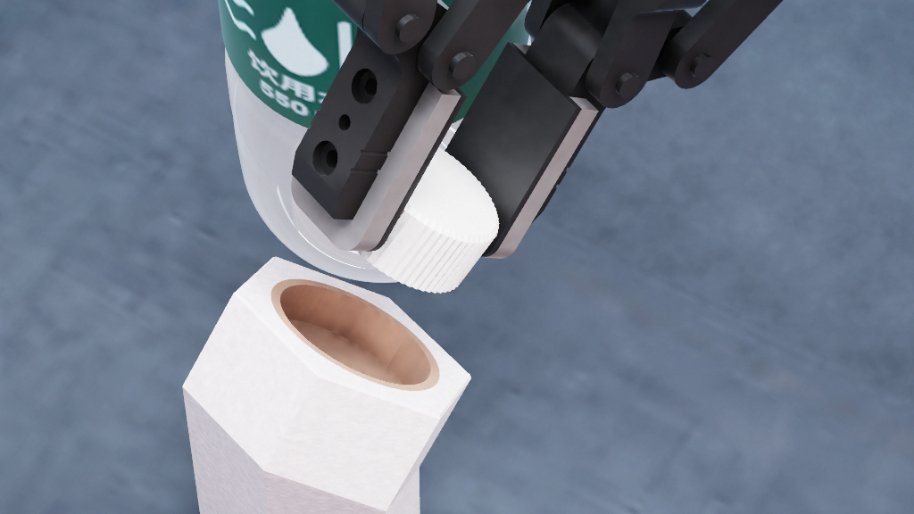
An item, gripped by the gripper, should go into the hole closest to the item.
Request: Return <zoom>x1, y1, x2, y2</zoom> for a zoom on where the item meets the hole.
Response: <zoom>180, 70, 580, 470</zoom>
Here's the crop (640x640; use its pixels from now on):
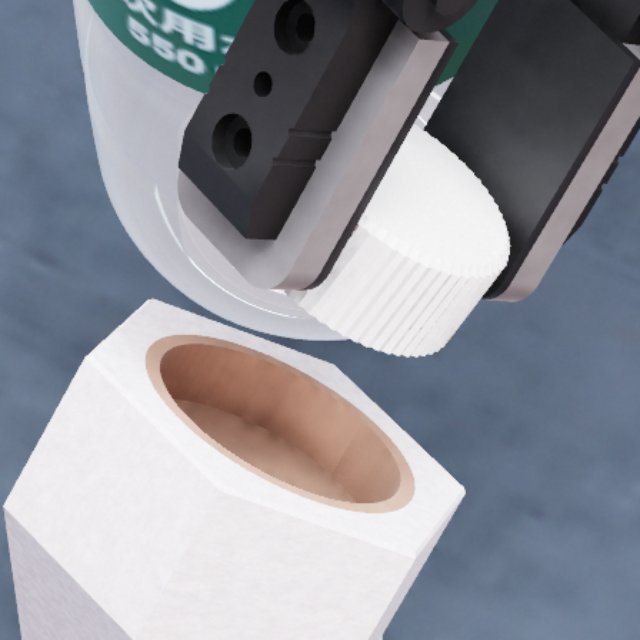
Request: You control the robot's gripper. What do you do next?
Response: Swing the item's rear end 7° to the left and 7° further from the camera, pivoting on its leading end. Move the item 3 mm to the right and 5 mm further from the camera. Then slide it straight in.
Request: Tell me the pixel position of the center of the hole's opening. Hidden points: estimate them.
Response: (280, 422)
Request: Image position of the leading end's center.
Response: (342, 264)
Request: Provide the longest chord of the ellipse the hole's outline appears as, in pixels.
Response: 271 px
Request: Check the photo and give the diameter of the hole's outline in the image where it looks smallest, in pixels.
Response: 100 px
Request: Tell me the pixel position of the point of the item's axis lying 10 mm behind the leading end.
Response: (389, 205)
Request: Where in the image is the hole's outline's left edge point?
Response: (162, 355)
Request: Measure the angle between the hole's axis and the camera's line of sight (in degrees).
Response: 68°
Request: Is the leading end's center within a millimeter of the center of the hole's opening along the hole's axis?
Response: no
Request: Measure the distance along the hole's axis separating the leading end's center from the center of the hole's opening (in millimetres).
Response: 23 mm
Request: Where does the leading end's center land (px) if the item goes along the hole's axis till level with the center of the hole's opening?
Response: (253, 423)
